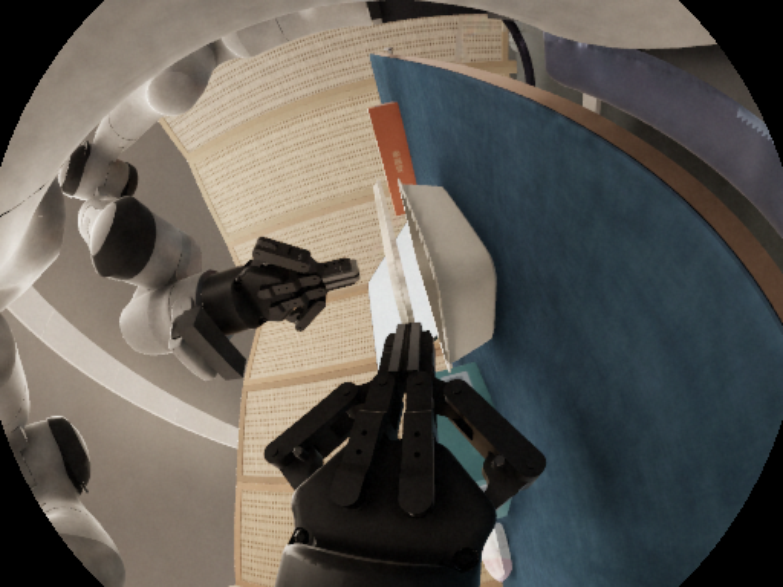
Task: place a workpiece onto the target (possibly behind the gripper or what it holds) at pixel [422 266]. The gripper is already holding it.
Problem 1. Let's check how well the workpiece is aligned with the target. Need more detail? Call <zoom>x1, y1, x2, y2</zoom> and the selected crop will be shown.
<zoom>200, 40, 600, 440</zoom>
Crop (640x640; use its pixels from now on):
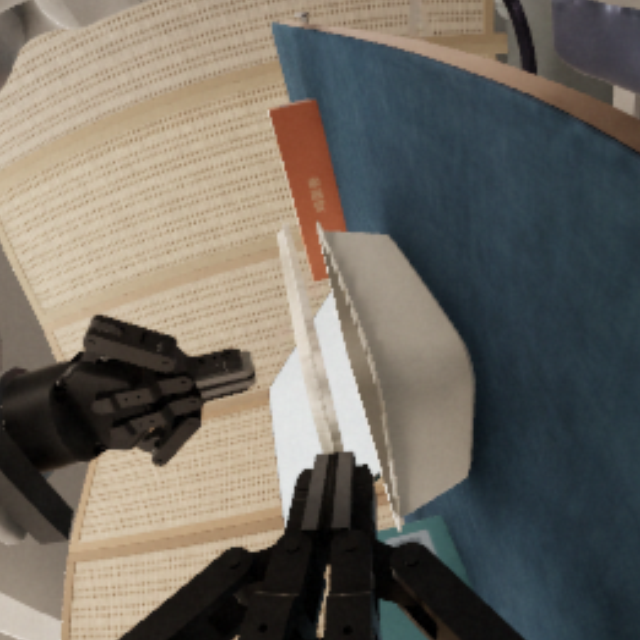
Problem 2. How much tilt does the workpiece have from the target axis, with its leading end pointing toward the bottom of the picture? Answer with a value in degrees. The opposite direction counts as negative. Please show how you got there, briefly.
Leading end at (323, 366)
10 mm back along its center line: (306, 370)
If it were straight, that would be at (306, 370)
The difference has a component of 0.3 px toward the top of the picture
At about 1.77 px/mm, that's 0.3 / 1.77 = 0.2 mm
Its tail end leans asin(0.2 / 10) = 1° that way, so its leading end points toward the bottom of the picture
Answer: +1
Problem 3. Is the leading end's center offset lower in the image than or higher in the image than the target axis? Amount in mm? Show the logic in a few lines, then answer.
Leading end at (323, 366), target at (355, 361)
Gap along the axis ≈ 18.8 mm
Pushed straight on, it lands at (355, 358)
Its miss has a component of 2.8 px toward the top of the picture
Scale that way ≈ 1.74 px/mm
Offset = 2.8 / 1.74 = 1.6 mm
Answer: 1.6 mm higher
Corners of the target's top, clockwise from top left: (312, 210), (378, 378), (402, 551), (345, 354)
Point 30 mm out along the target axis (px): (305, 373)
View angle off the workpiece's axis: 90°
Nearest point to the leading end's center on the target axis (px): (324, 369)
